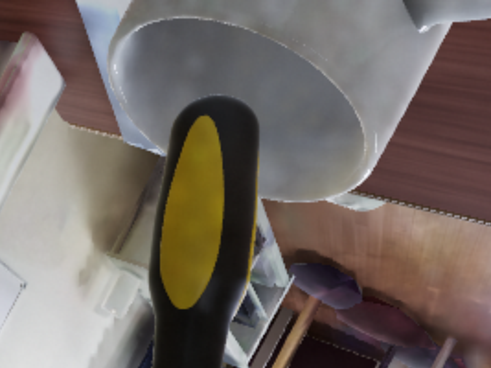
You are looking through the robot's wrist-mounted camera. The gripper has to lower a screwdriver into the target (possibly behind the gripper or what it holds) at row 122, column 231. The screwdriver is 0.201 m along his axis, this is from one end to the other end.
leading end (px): [217, 108]
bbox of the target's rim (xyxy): [115, 20, 364, 197]
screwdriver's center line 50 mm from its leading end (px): [196, 285]
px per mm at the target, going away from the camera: 1.8
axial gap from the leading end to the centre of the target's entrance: 2.2 mm
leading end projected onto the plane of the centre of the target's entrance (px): [221, 101]
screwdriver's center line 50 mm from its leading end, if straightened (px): [132, 270]

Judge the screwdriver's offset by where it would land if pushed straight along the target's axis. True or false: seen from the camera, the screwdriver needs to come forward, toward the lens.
False

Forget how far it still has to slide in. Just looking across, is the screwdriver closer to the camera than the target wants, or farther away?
closer

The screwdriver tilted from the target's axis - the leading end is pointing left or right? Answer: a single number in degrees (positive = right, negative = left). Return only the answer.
-21

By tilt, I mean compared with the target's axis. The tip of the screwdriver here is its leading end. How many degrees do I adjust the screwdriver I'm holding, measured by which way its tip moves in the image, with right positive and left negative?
21°

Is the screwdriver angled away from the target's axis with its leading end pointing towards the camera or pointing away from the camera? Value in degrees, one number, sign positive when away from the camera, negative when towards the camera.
5
